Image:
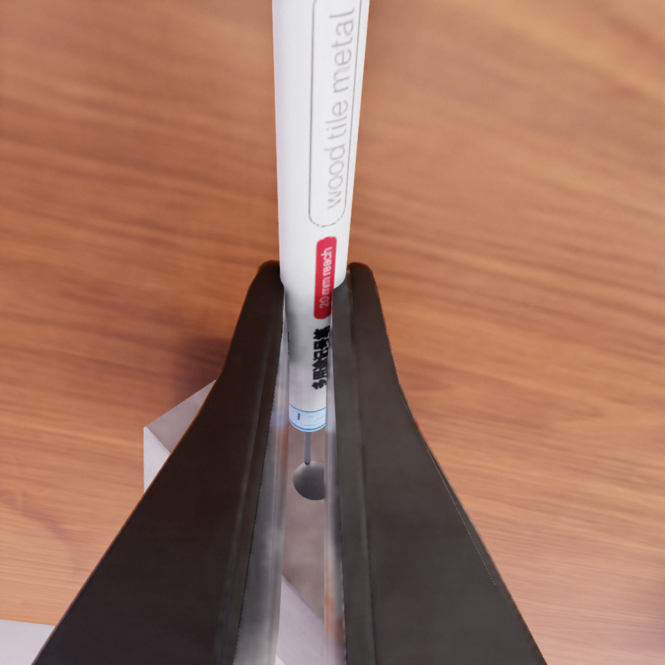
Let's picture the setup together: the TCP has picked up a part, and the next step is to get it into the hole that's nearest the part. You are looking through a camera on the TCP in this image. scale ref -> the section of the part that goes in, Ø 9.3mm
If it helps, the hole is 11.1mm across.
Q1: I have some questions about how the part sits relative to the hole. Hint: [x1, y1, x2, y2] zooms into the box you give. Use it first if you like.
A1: [210, 370, 400, 560]
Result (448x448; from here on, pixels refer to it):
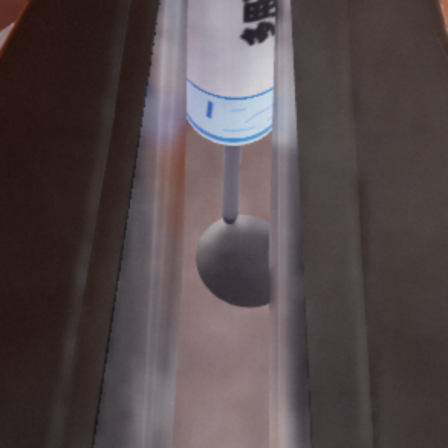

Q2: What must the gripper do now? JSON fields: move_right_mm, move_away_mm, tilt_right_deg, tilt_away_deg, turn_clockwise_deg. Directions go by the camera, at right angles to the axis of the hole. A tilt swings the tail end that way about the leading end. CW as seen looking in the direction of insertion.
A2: {"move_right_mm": 3.1, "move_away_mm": 4.0, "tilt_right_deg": 9, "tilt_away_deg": 4, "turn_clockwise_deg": 0}

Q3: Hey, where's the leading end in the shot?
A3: (230, 220)

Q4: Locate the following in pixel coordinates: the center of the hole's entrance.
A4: (245, 260)

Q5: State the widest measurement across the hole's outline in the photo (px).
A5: 101 px

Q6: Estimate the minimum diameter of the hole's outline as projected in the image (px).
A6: 90 px

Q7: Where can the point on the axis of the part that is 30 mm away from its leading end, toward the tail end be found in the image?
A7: (234, 64)

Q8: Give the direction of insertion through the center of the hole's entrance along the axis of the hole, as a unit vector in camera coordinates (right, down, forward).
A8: [-0.20, 0.61, 0.77]

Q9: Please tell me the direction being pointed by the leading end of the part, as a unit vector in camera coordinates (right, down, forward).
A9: [-0.04, 0.61, 0.79]

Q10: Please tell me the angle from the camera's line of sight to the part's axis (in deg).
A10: 27 degrees

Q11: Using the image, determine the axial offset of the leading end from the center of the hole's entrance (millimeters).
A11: 14.1 mm

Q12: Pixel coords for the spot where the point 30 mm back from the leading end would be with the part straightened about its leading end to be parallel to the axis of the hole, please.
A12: (289, 63)

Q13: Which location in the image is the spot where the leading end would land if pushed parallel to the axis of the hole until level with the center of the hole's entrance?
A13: (207, 280)
